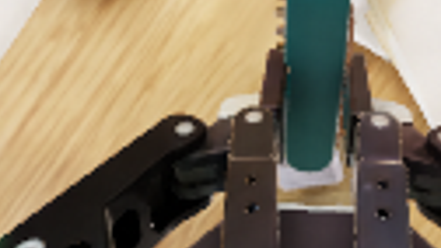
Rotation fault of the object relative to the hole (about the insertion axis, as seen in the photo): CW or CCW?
CW

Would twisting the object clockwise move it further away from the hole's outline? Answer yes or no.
Yes

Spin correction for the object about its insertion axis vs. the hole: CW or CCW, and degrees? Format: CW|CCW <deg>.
CCW 12.3
